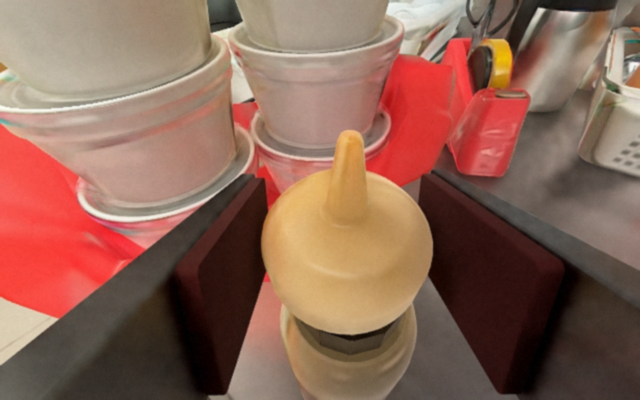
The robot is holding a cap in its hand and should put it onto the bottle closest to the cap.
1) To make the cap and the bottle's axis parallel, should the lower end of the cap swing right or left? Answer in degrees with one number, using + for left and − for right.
-0.6

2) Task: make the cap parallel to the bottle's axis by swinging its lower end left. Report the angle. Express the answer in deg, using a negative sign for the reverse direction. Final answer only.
-0.6

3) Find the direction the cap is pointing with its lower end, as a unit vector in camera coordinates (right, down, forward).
[0.04, 0.65, 0.75]

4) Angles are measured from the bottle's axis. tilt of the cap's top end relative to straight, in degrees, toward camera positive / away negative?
+3.9°

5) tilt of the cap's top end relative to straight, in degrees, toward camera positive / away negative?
+3.9°

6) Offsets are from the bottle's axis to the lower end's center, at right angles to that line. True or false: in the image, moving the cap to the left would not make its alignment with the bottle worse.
False

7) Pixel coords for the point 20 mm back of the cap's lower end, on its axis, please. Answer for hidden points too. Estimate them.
(346, 211)

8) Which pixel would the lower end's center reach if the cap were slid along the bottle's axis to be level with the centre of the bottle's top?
(342, 279)

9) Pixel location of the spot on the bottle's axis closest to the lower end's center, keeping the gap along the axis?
(351, 255)

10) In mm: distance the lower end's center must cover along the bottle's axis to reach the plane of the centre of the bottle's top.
14.0 mm

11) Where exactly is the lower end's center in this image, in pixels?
(343, 255)

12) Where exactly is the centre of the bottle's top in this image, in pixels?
(350, 279)
